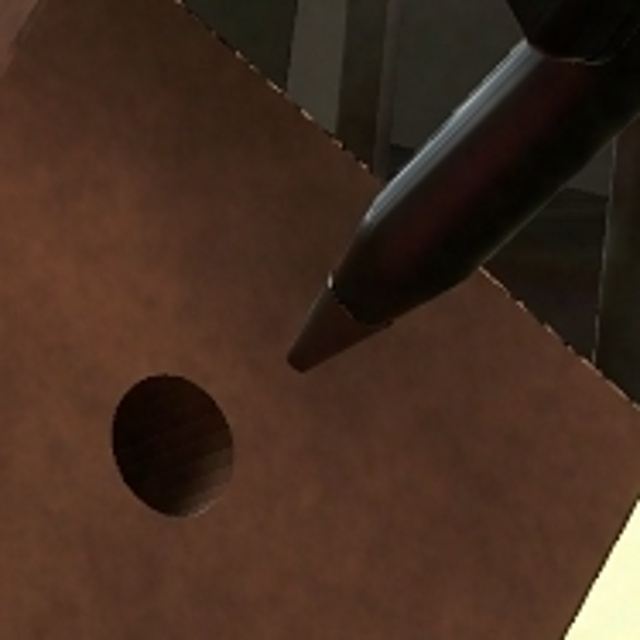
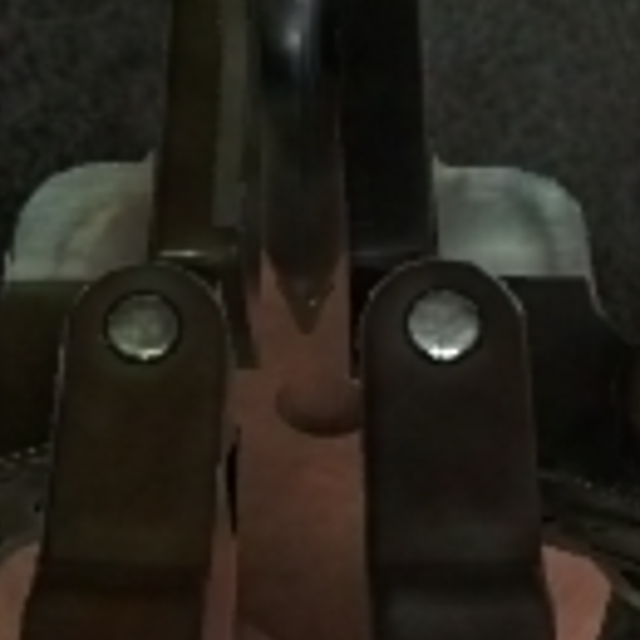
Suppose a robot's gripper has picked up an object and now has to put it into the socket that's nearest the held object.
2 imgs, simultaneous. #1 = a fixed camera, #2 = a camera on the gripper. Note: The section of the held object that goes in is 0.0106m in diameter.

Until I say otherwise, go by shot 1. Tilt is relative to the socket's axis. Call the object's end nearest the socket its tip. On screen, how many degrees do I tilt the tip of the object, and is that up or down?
18°, up
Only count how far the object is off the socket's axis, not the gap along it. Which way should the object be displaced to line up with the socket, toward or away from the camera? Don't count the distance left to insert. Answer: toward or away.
toward
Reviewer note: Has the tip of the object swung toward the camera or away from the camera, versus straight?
The tip has swung 11° toward the camera.
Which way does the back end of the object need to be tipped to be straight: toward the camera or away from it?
The back end needs to be tipped toward the camera.
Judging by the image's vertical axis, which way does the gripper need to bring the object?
Down
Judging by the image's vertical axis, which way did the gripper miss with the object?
Up
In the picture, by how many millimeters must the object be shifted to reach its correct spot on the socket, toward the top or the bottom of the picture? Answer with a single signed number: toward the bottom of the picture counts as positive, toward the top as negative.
+2.7 mm
